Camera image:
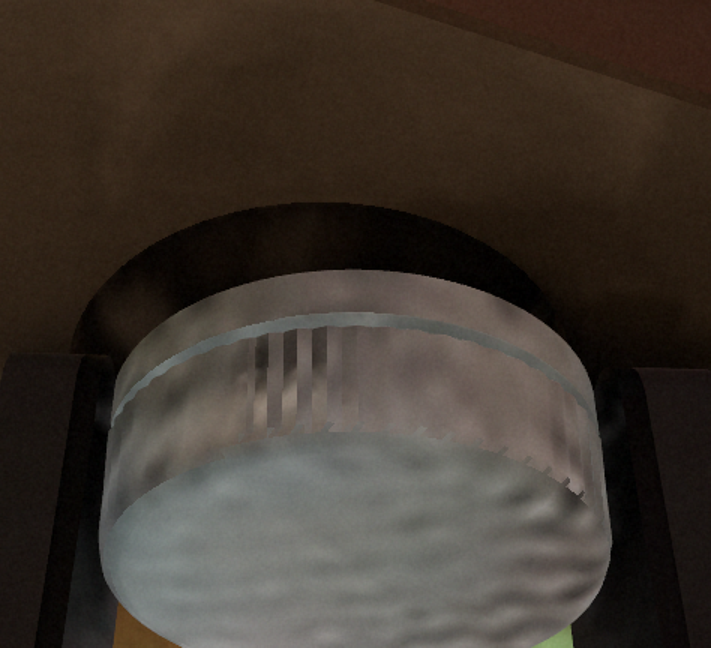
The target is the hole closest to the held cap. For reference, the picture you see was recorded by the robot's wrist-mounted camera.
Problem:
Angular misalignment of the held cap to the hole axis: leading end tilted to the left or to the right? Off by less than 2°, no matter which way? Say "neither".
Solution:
neither
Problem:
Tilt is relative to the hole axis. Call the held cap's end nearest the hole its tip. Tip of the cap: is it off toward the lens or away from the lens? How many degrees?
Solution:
Toward the lens, 6°
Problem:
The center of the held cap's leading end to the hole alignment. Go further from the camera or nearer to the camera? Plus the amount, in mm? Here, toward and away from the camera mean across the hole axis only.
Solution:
Further, 1 mm
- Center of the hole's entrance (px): (316, 391)
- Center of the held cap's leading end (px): (349, 422)
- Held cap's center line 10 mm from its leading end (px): (350, 540)
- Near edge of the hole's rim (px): (311, 202)
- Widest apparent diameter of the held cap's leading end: 483 px
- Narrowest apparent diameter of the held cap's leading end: 271 px
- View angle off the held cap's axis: 56°
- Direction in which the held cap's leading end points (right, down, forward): [0.04, -0.79, 0.62]
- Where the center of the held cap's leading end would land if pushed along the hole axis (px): (348, 386)
